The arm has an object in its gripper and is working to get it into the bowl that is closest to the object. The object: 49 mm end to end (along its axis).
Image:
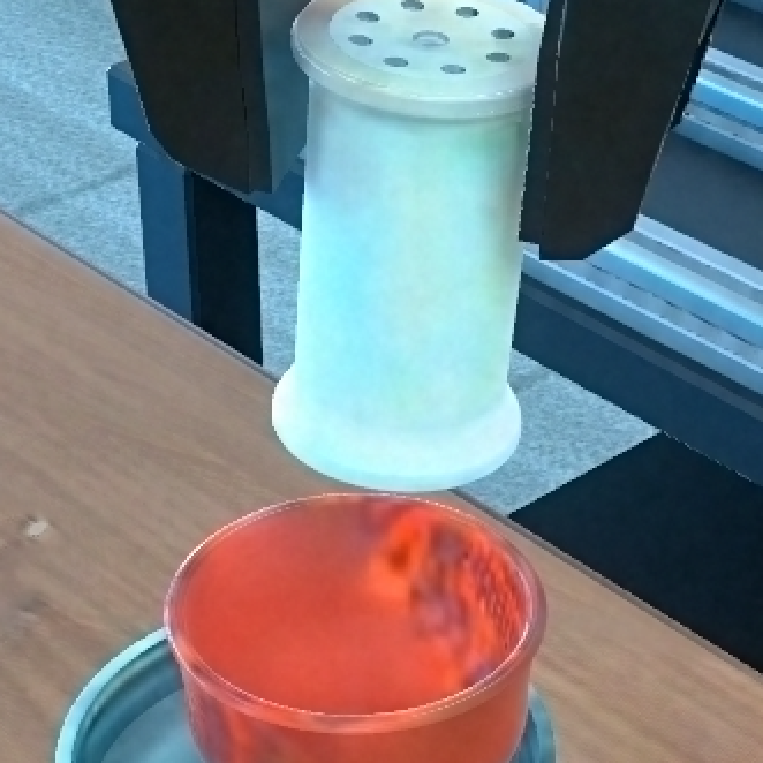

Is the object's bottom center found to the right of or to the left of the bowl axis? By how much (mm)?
5.1 mm right

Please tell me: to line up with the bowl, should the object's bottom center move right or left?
Left

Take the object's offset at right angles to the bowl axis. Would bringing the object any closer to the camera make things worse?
No

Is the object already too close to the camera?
No

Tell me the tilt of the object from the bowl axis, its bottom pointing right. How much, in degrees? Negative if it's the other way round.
-4

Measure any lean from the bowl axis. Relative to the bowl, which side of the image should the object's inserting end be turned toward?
Right

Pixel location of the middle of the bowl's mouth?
(356, 599)

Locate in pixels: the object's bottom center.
(396, 420)

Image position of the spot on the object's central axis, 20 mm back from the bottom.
(410, 273)

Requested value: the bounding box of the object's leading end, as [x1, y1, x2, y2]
[271, 353, 520, 493]

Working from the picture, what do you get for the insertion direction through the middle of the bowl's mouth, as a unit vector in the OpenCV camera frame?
[-0.01, 0.82, 0.57]

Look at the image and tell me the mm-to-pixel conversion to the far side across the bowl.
5.0

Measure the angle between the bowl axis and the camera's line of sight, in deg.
52

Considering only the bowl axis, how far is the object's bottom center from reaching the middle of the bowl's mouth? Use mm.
25.2 mm

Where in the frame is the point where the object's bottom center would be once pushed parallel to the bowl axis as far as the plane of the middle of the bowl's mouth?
(397, 591)

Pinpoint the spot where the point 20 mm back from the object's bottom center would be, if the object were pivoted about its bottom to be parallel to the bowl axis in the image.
(396, 271)
